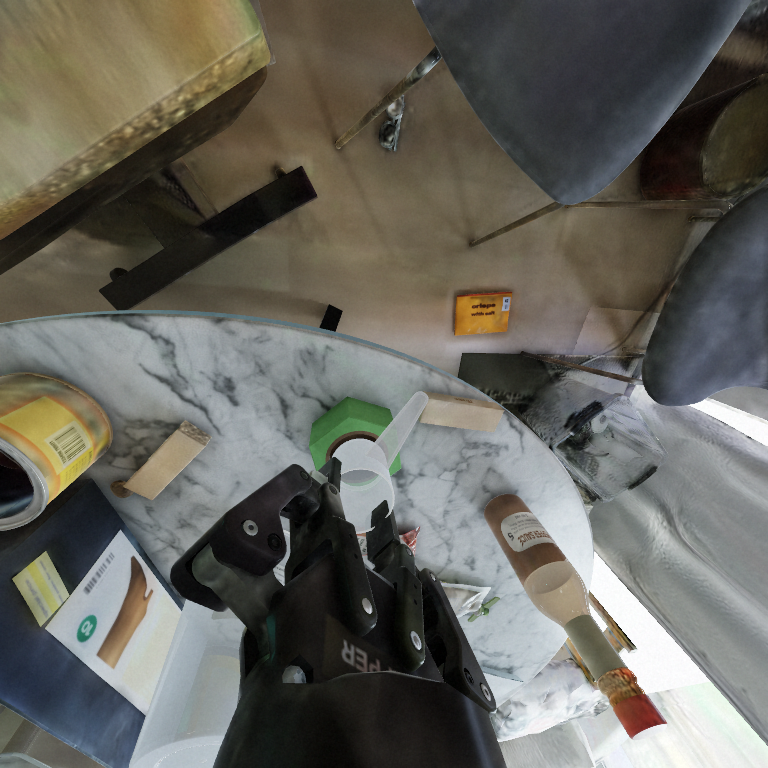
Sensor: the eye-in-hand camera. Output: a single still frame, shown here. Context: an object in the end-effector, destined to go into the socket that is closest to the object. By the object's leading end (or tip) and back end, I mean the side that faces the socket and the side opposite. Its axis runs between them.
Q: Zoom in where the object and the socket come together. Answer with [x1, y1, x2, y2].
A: [310, 400, 460, 550]
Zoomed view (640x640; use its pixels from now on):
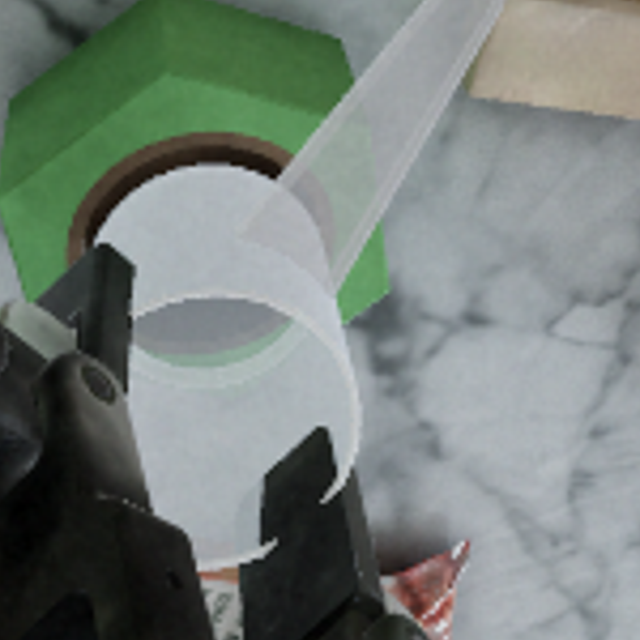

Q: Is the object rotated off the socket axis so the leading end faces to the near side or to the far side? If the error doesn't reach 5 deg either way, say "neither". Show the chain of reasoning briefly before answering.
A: Leading end at (207, 272)
30 mm back along its center line: (209, 364)
If it were straight, that would be at (219, 393)
The difference has a component of 27.3 px to the near side
At about 4.6 px/mm, that's 27.3 / 4.6 = 5.9 mm
Its back end leans asin(5.9 / 30) = 11° that way, so its leading end points to the far side
=> Far side
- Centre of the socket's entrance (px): (202, 248)
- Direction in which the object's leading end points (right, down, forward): [-0.09, -0.23, 0.97]
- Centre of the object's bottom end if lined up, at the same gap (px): (205, 274)
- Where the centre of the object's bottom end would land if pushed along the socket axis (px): (205, 246)
